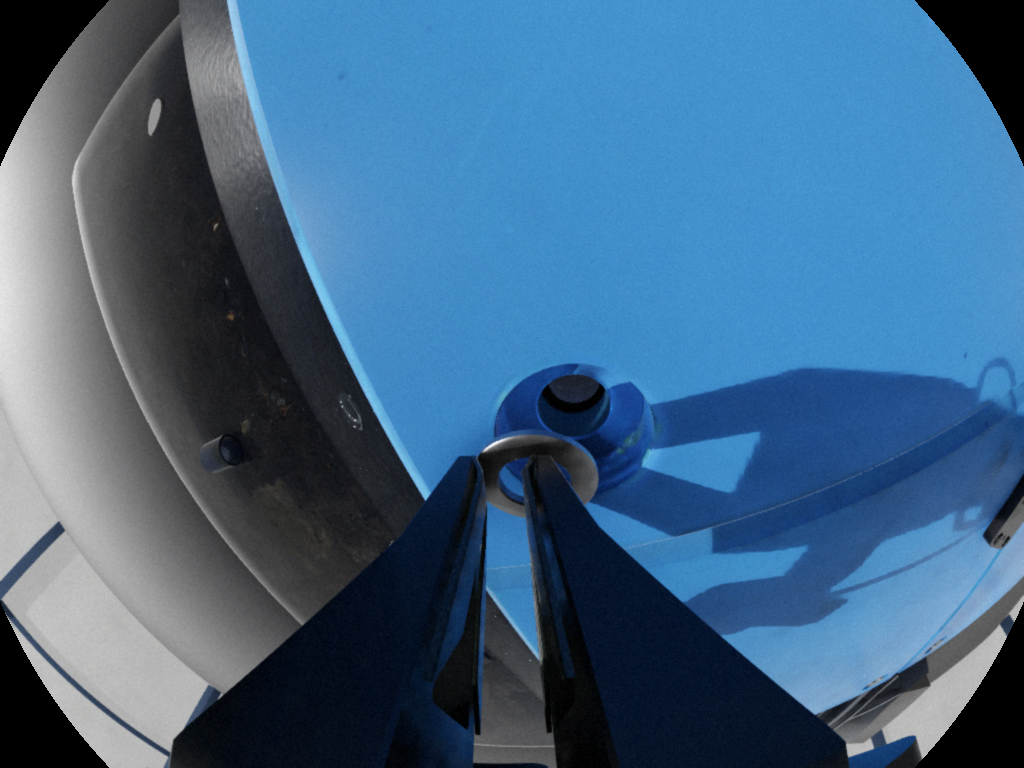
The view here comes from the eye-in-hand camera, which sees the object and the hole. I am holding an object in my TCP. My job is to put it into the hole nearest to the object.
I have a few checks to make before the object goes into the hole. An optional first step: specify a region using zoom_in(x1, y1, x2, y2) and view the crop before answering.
zoom_in(370, 230, 750, 610)
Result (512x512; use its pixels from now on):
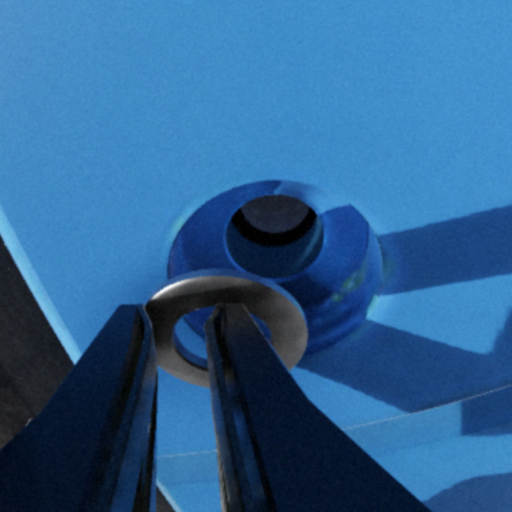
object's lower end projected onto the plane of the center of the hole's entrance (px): (225, 305)
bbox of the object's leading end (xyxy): [140, 267, 307, 381]
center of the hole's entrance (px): (276, 281)
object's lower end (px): (223, 330)
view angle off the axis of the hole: 34°
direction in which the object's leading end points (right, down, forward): [0.12, -0.55, 0.82]
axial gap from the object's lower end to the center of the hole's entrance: 7.6 mm
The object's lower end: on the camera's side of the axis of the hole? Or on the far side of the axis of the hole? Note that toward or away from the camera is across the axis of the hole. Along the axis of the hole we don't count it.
far side
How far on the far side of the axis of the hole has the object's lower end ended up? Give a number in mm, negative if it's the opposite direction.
6.0
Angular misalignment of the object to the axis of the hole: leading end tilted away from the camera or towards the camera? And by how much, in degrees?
towards, 8°
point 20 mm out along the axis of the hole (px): (278, 354)
